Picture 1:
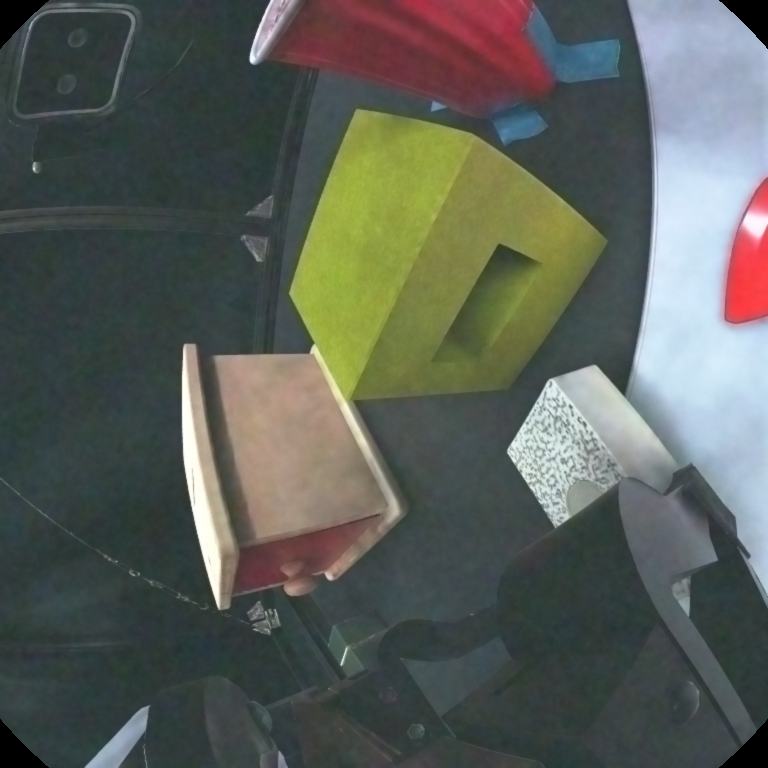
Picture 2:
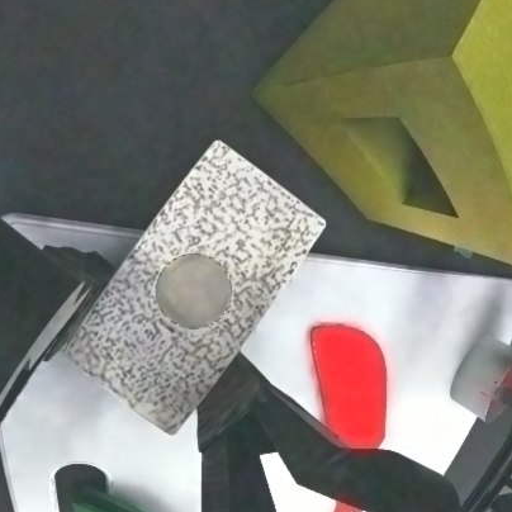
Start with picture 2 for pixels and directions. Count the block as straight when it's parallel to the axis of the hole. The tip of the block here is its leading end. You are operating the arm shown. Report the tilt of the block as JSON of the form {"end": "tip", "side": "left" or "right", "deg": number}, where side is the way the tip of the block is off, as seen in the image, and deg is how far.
{"end": "tip", "side": "left", "deg": 2}
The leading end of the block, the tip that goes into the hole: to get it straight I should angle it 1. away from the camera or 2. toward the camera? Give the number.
2
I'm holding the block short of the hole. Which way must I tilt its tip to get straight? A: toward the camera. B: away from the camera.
A
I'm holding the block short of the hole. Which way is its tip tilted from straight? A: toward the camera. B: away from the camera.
B
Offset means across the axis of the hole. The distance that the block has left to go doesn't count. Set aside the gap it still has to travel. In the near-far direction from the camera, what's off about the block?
It's too far from the camera.
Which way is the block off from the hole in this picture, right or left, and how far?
Left, 28.5 mm
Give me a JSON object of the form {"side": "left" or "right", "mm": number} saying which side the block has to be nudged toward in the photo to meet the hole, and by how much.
{"side": "right", "mm": 28.5}
